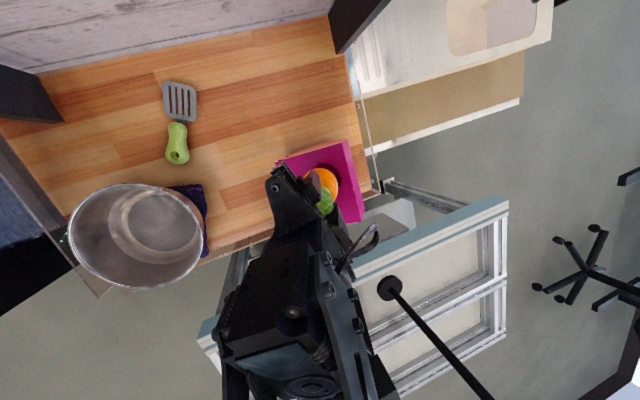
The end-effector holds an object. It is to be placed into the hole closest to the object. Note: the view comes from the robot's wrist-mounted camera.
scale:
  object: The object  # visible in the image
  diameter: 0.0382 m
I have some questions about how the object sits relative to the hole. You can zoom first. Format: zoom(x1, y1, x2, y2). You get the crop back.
zoom(270, 130, 370, 230)
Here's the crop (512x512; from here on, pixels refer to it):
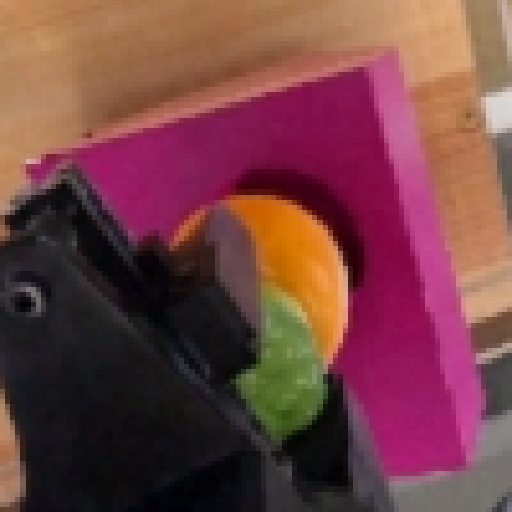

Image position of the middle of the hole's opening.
(277, 256)

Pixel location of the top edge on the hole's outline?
(277, 167)

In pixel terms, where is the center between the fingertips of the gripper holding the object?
(247, 335)

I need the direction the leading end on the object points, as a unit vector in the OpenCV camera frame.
[0.05, -0.50, 0.86]

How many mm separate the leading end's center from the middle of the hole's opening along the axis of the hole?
Hard to tell at this size: about 0 to 24 mm. A closer look would settle it.

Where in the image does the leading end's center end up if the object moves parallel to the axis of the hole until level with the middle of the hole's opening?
(274, 257)

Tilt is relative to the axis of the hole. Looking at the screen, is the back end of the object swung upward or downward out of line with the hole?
downward

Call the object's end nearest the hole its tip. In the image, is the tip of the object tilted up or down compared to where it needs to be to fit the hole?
up

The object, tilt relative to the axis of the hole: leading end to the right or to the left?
Left

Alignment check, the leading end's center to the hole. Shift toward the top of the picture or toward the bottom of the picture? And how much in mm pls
0 mm
